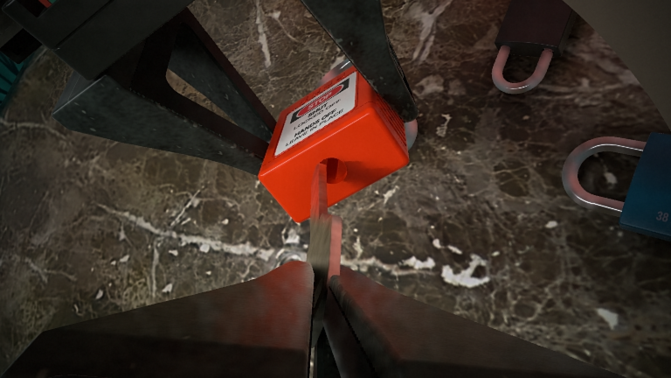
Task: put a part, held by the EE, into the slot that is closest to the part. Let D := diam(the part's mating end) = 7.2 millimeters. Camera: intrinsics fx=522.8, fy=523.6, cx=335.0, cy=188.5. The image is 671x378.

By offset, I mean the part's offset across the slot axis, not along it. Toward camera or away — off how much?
1.7 mm toward the camera.
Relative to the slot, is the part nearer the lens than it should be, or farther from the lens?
Nearer
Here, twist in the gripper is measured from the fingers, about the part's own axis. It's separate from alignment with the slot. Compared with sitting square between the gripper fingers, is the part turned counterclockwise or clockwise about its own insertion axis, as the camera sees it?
Clockwise
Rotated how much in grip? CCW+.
-10.4°
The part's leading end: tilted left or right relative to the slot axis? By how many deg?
Left, 4.6 degrees
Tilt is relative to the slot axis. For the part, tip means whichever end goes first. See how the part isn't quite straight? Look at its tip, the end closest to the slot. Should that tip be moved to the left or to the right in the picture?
Right
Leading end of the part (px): [318, 170]
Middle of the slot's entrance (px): [332, 170]
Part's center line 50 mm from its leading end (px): [319, 299]
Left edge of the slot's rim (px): [316, 168]
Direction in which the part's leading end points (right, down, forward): [-0.03, -0.52, 0.86]
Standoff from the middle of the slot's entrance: 3.5 mm
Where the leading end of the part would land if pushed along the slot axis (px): [319, 163]
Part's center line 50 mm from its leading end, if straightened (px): [297, 301]
